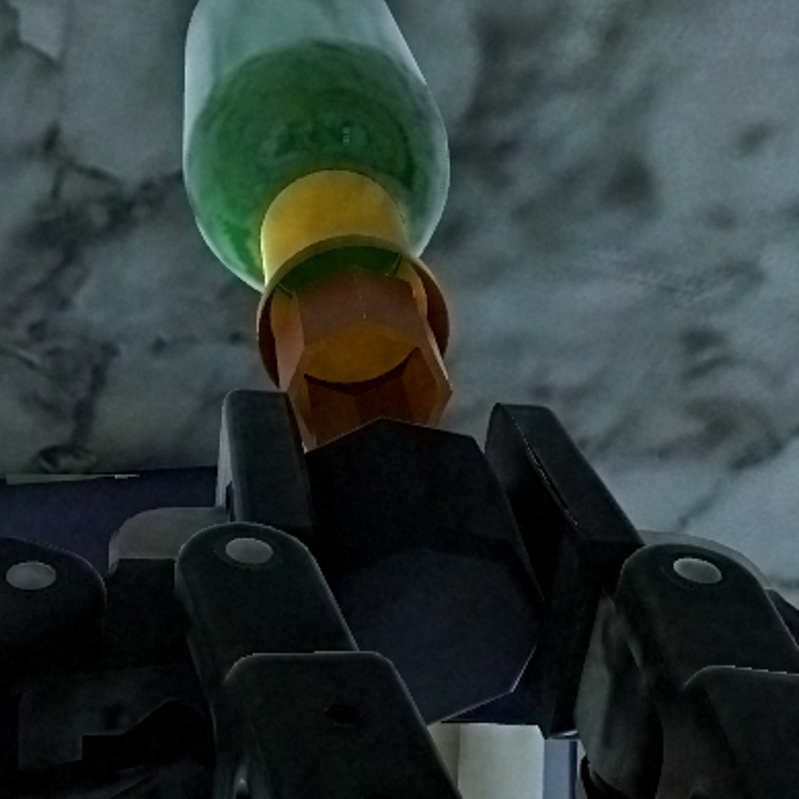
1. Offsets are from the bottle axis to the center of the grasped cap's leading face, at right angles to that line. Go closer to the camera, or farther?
Farther.

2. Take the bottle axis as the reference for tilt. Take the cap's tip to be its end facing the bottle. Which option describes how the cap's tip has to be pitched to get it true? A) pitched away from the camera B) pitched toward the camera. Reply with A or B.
A

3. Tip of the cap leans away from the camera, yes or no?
No

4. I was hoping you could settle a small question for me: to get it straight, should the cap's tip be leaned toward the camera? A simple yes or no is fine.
No
